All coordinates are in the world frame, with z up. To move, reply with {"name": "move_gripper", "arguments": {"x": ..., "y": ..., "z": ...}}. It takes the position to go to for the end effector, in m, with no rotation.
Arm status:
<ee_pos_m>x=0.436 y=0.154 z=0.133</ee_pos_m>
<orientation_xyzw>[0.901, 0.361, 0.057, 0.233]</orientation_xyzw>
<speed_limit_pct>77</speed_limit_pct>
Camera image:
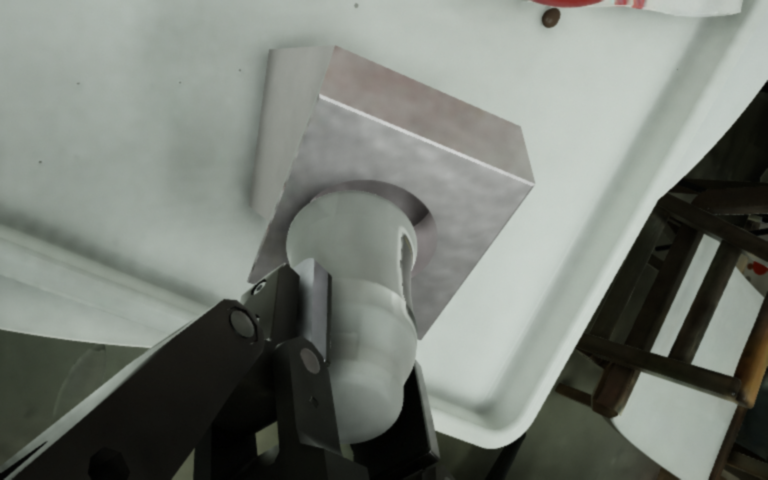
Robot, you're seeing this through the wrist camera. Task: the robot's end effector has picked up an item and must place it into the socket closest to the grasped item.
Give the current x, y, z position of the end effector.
x=0.436 y=0.154 z=0.133
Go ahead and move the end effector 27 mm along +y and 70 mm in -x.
{"name": "move_gripper", "arguments": {"x": 0.366, "y": 0.181, "z": 0.133}}
